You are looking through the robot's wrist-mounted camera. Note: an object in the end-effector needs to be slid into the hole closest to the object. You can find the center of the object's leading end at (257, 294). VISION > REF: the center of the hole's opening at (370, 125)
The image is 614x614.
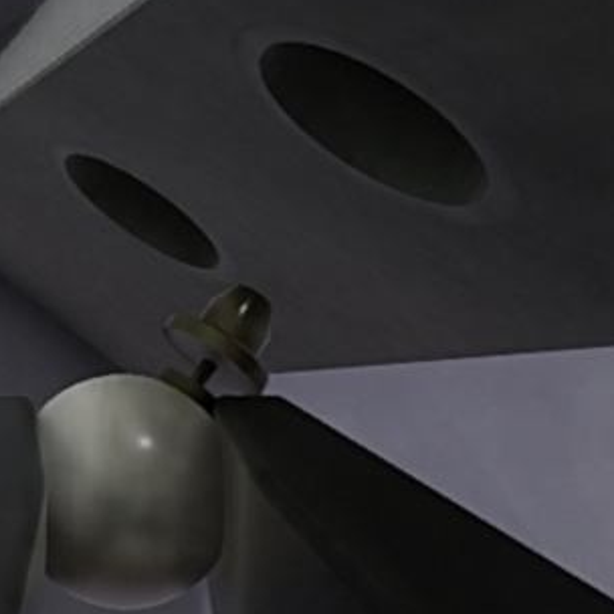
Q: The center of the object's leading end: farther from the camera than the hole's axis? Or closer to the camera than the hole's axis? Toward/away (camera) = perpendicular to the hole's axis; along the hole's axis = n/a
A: farther
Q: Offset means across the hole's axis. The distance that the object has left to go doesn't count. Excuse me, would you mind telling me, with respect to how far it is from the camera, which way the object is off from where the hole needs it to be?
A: Too far from the camera
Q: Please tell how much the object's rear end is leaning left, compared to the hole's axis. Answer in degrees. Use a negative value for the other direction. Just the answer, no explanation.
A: +1
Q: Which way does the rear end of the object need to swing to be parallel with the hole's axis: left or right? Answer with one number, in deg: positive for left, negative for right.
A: -1
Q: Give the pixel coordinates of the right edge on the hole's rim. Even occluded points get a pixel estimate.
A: (484, 198)
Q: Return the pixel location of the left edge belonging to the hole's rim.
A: (260, 54)
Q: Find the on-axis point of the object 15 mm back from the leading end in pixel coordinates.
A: (114, 504)
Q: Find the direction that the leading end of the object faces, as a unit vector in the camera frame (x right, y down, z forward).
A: [0.59, -0.76, 0.28]
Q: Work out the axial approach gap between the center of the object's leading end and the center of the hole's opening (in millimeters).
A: 11.0
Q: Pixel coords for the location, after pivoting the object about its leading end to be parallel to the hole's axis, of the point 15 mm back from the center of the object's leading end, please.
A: (116, 506)
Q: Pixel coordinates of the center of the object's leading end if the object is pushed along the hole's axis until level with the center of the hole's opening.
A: (354, 149)
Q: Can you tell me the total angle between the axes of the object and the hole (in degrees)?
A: 1
